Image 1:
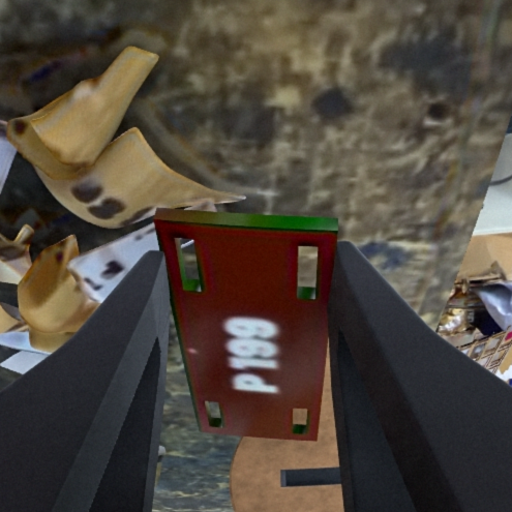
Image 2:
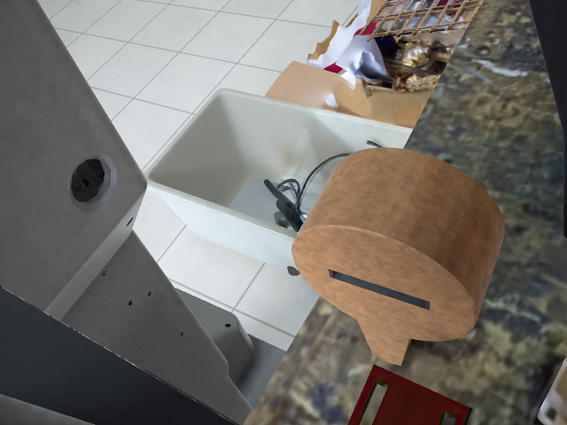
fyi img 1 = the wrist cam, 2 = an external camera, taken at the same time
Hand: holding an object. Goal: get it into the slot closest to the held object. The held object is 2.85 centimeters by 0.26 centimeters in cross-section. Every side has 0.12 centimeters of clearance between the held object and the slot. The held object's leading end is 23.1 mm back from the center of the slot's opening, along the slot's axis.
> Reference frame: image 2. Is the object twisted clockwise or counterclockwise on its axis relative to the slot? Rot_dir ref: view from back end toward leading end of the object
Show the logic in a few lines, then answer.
Across its leading end, its midline runs from (373, 365) to (471, 409)
Matched to the slot, that would run from (373, 367) to (472, 408)
So it's rolled about 6° clockwise
Final answer: Clockwise

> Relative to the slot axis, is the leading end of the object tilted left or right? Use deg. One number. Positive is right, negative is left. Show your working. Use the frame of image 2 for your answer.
Leading end at (420, 386)
10 mm back along its center line: (408, 419)
If it were straight, that would be at (408, 420)
The difference has a component of 0.6 px left
At about 3.88 px/mm, that's 0.6 / 3.88 = 0.2 mm
Its back end leans asin(0.2 / 10) = 1° that way, so its leading end points right
Final answer: +1

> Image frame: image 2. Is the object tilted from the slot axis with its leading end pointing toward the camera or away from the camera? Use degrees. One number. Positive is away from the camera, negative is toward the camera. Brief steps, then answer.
If it were straight, the object would be seen about 71° from end-on
It's seen about 71° from end-on
Its back end leans 71 - 71 = 0°
Final answer: 0

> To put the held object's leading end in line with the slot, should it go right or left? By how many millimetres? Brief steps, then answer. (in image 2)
Leading end at (420, 386), slot at (377, 288)
Gap along the axis ≈ 23.1 mm
Pushed straight in, it lands at (445, 317)
Its miss has a component of 74.4 px right
Scale that way ≈ 3.36 px/mm
Offset = 74.4 / 3.36 = 22.1 mm
Final answer: Left, 22.1 mm

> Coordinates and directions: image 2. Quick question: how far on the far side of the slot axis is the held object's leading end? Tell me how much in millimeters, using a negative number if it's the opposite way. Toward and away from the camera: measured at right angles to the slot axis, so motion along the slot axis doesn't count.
0.0

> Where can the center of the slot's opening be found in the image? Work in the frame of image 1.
(343, 475)

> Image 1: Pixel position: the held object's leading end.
(258, 432)

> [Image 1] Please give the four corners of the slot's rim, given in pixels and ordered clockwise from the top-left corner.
(285, 470), (400, 462), (402, 478), (285, 486)

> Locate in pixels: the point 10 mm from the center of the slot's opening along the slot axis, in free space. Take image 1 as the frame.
(346, 462)

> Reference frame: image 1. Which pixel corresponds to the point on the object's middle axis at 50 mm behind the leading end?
(251, 325)

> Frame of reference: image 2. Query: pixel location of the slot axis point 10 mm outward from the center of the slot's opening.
(365, 315)

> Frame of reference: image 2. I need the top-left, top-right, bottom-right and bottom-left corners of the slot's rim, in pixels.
(331, 270), (425, 300), (425, 308), (333, 278)

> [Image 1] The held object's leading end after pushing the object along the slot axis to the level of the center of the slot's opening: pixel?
(261, 465)
